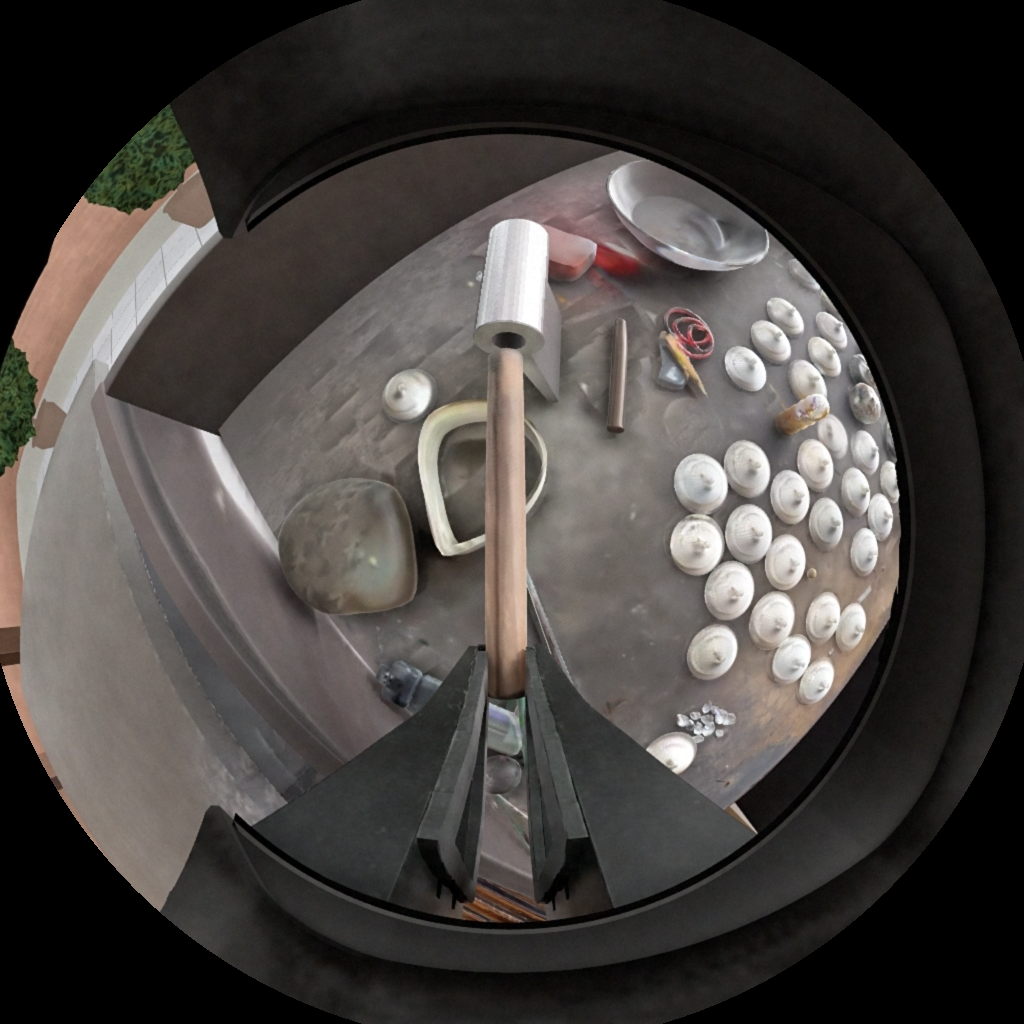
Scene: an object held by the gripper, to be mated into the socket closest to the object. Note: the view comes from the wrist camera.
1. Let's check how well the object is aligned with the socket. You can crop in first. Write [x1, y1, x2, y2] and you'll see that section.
[360, 290, 600, 530]
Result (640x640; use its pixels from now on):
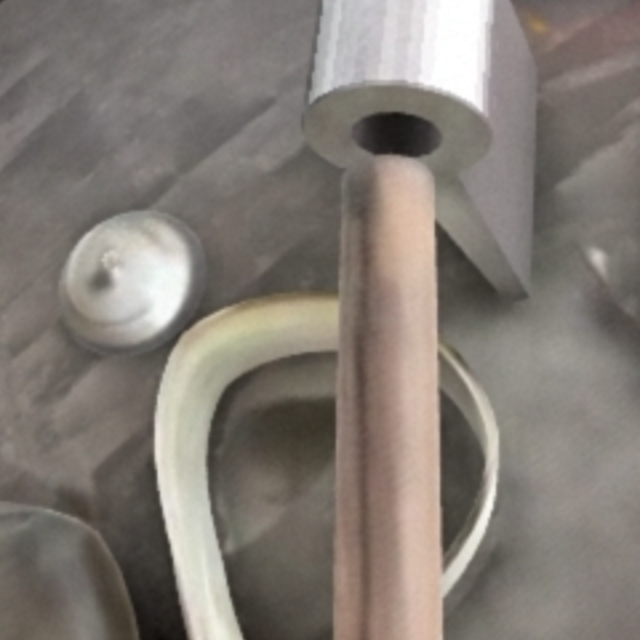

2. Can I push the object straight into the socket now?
Not yet. Tilt the object's tail end 4° left and 8° to the far side, pivoting on its leading end. Move the object 0.6 mm right and 5.7 mm to the far side. Then guide it straight in.
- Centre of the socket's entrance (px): (396, 136)
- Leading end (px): (387, 181)
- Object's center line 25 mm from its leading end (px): (387, 364)
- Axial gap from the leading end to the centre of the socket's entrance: 10.0 mm
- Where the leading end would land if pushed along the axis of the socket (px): (394, 113)
